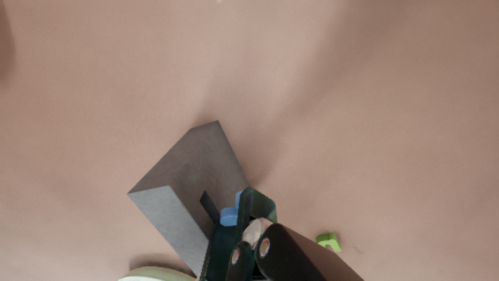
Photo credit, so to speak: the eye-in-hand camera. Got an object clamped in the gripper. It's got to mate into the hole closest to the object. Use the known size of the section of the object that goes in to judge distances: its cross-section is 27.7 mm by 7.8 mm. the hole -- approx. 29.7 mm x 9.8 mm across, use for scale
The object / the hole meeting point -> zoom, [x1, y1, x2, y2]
[160, 170, 260, 270]
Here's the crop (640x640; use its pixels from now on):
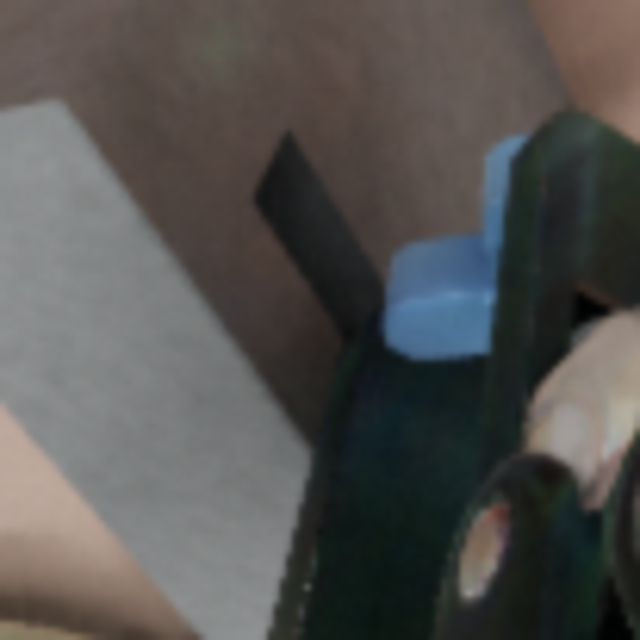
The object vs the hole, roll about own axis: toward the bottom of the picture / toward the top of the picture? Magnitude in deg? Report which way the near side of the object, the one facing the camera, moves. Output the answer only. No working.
Up, 1°
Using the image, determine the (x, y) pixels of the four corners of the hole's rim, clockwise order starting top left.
(288, 127), (406, 319), (380, 396), (251, 199)
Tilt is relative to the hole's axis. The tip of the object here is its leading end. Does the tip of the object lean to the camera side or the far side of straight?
It leans to the camera side, by 16°.
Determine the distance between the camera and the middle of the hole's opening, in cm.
14.2 cm
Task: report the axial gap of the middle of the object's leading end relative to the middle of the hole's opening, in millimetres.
9.0 mm
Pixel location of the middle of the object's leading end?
(388, 304)
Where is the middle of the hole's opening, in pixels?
(335, 264)
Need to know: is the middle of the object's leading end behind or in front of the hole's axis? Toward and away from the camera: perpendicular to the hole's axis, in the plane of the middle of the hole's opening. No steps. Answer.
In front
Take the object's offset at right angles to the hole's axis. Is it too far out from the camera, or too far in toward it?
Too far in toward the camera, 5.1 mm.
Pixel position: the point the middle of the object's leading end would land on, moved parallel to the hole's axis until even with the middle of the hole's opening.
(310, 314)
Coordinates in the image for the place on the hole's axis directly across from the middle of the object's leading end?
(410, 253)
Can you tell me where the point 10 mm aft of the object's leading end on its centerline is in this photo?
(487, 289)
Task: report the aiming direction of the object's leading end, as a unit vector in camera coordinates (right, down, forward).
[-0.98, 0.17, 0.06]
